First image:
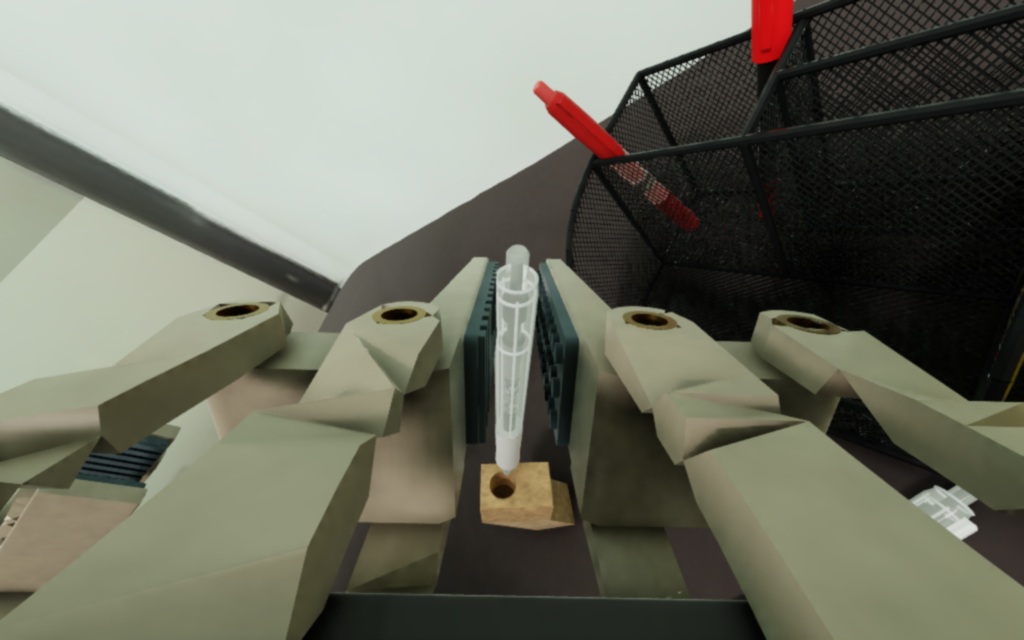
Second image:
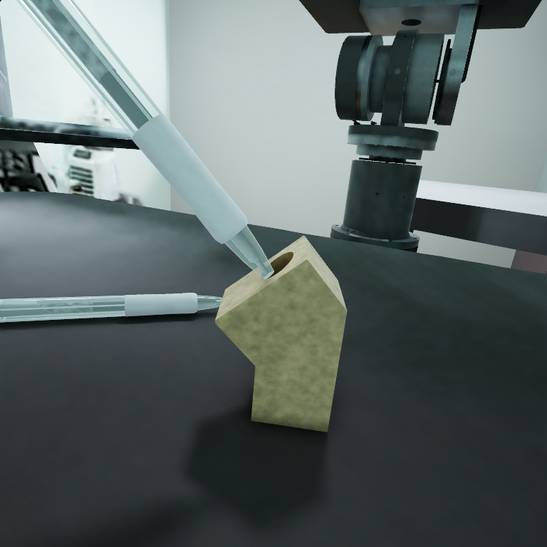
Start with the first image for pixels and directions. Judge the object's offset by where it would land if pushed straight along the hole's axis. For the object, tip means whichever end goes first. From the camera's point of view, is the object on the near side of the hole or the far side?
The far side.

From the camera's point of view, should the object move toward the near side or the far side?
Toward the near side.

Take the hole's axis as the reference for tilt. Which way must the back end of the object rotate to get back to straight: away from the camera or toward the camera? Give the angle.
Away from the camera, 4°

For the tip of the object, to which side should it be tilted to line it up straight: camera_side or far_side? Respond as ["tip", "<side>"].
["tip", "camera_side"]

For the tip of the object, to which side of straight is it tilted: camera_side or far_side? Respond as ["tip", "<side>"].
["tip", "far_side"]

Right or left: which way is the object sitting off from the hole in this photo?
right

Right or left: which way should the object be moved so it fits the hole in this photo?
left
